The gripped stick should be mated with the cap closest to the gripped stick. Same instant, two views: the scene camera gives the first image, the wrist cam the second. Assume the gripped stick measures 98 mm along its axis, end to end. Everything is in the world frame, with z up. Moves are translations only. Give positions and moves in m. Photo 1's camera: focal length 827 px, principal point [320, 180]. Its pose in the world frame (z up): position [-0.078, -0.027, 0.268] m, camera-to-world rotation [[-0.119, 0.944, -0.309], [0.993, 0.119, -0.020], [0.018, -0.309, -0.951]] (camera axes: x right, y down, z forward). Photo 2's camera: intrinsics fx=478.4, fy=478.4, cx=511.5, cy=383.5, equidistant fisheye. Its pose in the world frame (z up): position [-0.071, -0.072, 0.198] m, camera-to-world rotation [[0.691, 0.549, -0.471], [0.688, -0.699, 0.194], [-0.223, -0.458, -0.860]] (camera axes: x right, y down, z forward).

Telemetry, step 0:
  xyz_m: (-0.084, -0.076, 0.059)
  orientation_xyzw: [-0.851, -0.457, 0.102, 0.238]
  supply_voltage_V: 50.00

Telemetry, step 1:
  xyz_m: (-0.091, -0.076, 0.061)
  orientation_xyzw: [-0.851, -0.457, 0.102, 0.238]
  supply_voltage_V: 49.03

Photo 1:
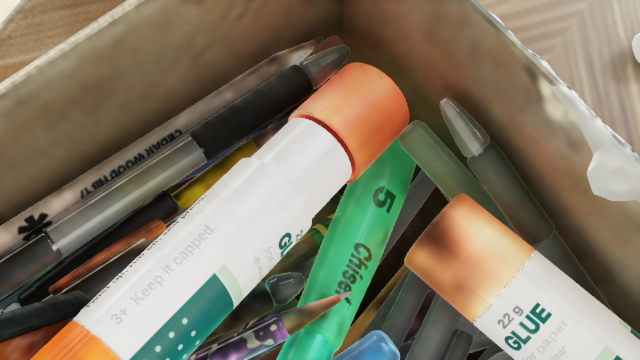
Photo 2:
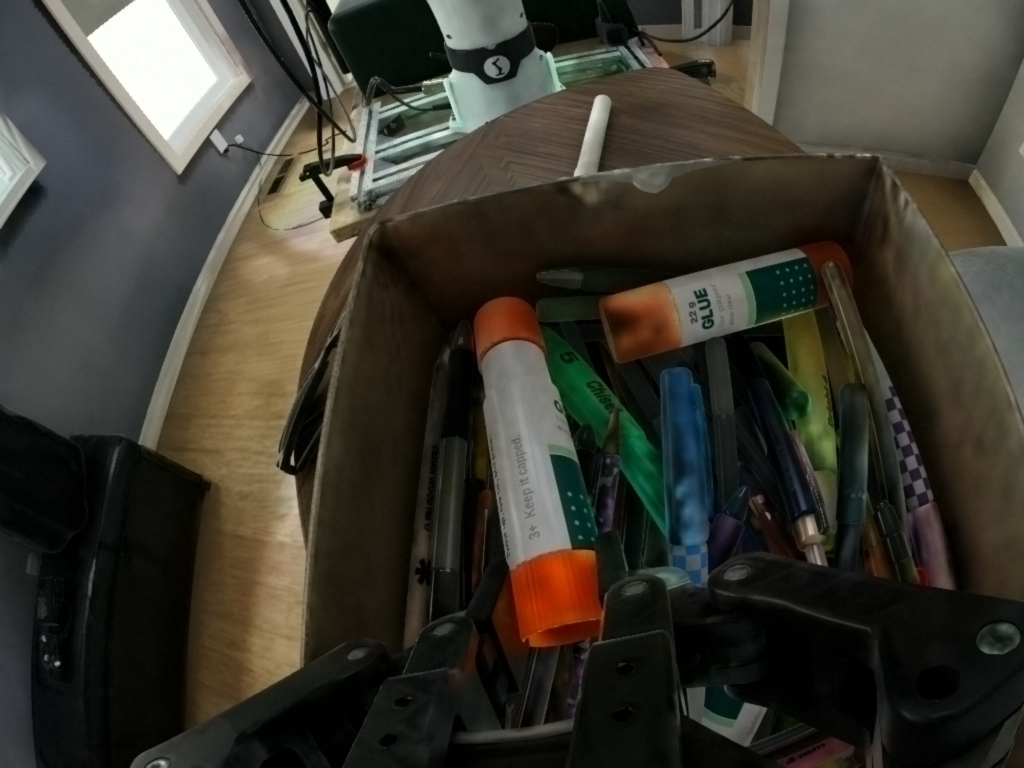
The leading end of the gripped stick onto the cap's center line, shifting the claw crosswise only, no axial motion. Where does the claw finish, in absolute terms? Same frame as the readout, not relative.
(-0.091, -0.076, 0.059)
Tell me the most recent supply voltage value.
49.03 V
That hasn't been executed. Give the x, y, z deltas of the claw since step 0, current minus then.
(-0.007, 0.000, 0.002)
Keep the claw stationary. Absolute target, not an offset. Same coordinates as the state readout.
(-0.091, -0.076, 0.061)
